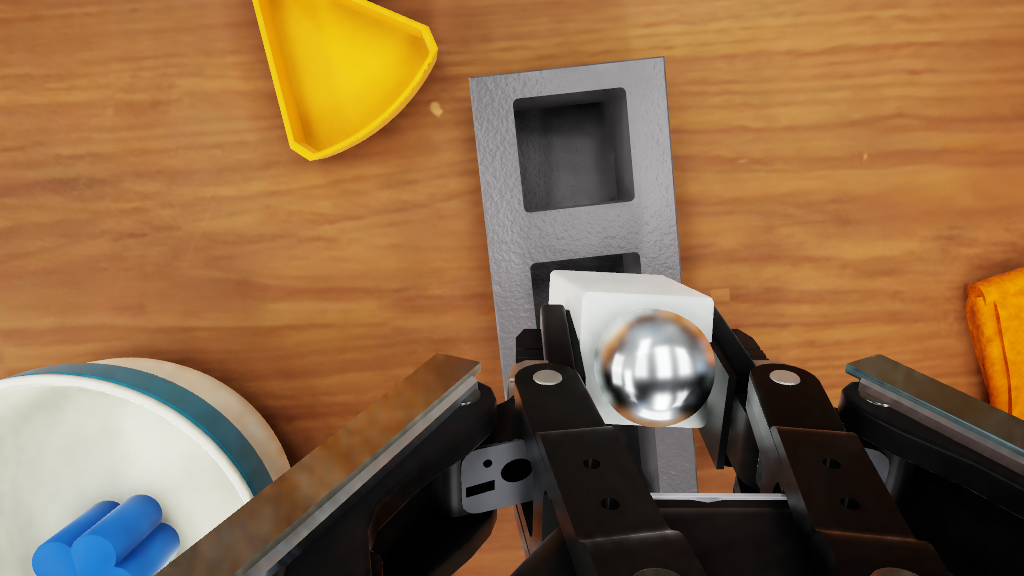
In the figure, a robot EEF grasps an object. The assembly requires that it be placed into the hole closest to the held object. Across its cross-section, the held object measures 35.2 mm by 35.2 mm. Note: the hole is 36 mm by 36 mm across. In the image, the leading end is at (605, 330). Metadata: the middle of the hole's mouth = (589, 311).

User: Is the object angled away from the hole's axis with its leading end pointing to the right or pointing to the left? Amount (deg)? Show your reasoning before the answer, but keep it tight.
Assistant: Leading end at (605, 330)
50 mm back along its center line: (635, 353)
If it were straight, that would be at (638, 370)
The difference has a component of 2.5 px to the left
At about 4.27 px/mm, that's 2.5 / 4.27 = 0.6 mm
Its tail end leans asin(0.6 / 50) = 1° that way, so its leading end points to the right
Answer: right, 1°
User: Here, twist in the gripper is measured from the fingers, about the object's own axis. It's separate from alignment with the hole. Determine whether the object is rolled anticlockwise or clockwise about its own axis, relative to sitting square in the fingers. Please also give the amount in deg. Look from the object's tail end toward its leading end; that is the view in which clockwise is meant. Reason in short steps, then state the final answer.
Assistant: Across its leading end, its midline runs from (601, 387) to (608, 272)
Square in the fingers, that would run from (604, 387) to (605, 272)
So it's rolled about 3° clockwise
Answer: clockwise, 3°
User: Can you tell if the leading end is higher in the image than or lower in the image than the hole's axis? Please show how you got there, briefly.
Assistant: Leading end at (605, 330), hole at (589, 311)
Gap along the axis ≈ 17.6 mm
Pushed straight in, it lands at (596, 320)
Its miss has a component of 8.4 px toward the bottom of the picture
Scale that way ≈ 3.01 px/mm
Offset = 8.4 / 3.01 = 2.8 mm
Answer: lower
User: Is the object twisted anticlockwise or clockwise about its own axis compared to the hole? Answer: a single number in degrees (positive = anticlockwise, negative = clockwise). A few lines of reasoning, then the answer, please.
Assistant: Across its leading end, its midline runs from (601, 387) to (608, 272)
Matched to the hole, that would run from (611, 387) to (599, 272)
So it's rolled about 9° clockwise
Answer: -9
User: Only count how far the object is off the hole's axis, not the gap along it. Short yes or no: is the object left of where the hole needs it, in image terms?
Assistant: No
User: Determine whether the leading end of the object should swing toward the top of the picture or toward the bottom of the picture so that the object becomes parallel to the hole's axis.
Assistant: up
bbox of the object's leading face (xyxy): [544, 269, 666, 390]
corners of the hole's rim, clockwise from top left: (529, 263), (639, 251), (648, 359), (541, 371)
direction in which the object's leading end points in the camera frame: [-0.01, -0.05, 1.00]
